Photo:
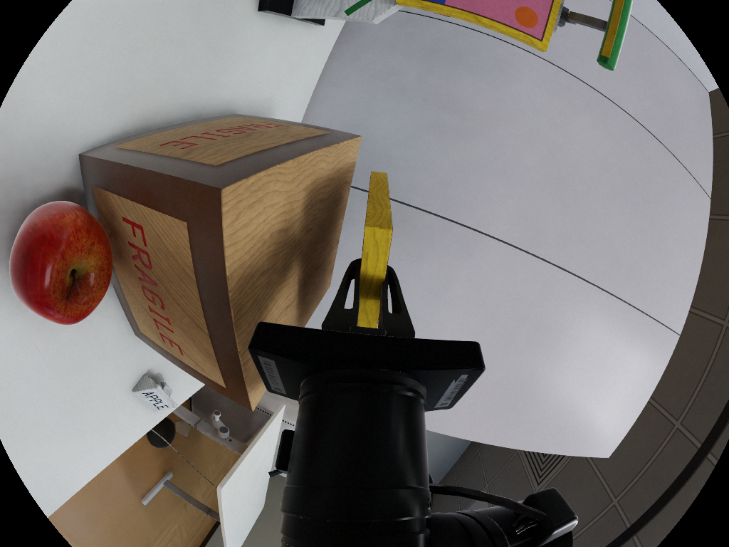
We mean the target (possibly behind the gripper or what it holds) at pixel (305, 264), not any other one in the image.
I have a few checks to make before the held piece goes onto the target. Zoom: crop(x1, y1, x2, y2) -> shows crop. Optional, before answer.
crop(100, 0, 550, 450)
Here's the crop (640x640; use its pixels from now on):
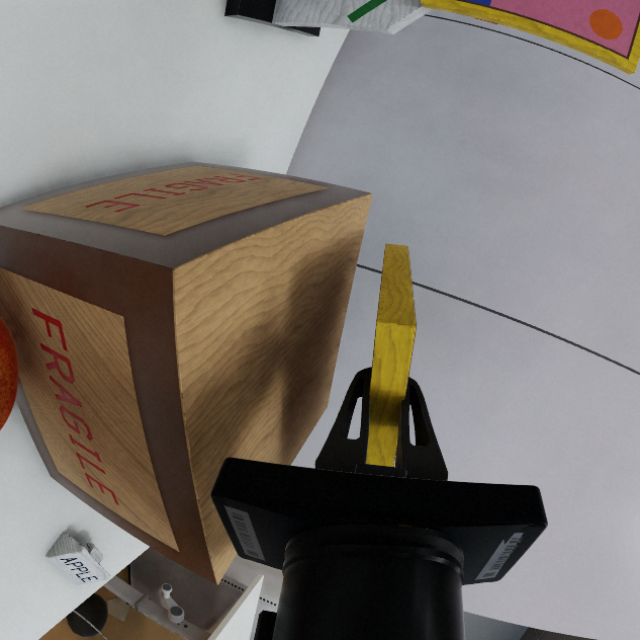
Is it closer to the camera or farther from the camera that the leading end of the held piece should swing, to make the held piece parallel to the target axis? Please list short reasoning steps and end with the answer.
If it were straight, the held piece would be seen about 84° from end-on
It's seen about 90° from end-on
Its rear end leans 90 - 84 = 6° farther from the camera, so its leading end points closer to the camera
So: Farther
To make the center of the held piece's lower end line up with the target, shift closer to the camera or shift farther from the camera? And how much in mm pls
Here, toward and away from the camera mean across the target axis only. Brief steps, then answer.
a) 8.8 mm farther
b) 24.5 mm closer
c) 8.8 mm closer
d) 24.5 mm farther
Leading end at (369,398), target at (292,376)
Gap along the axis ≈ 46.5 mm
Pushed straight on, it lands at (304,374)
Its miss has a component of 10.8 px farther from the camera
Scale that way ≈ 0.44 px/mm
Offset = 10.8 / 0.44 = 24.5 mm
So: b
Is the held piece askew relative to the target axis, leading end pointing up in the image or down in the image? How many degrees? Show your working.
Leading end at (369,398)
10 mm back along its center line: (385,399)
If it were straight, that would be at (384,403)
The difference has a component of 3.7 px up in the image
At about 1.55 px/mm, that's 3.7 / 1.55 = 2.4 mm
Its rear end leans asin(2.4 / 10) = 14° that way, so its leading end points down in the image
So: 14° down
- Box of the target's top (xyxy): [174, 193, 373, 585]
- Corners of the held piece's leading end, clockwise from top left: (385,243), (366,430), (354,555), (376,321)
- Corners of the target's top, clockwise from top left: (174,268), (373,193), (327,406), (218,585)
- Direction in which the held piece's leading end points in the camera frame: [-0.99, -0.10, -0.01]
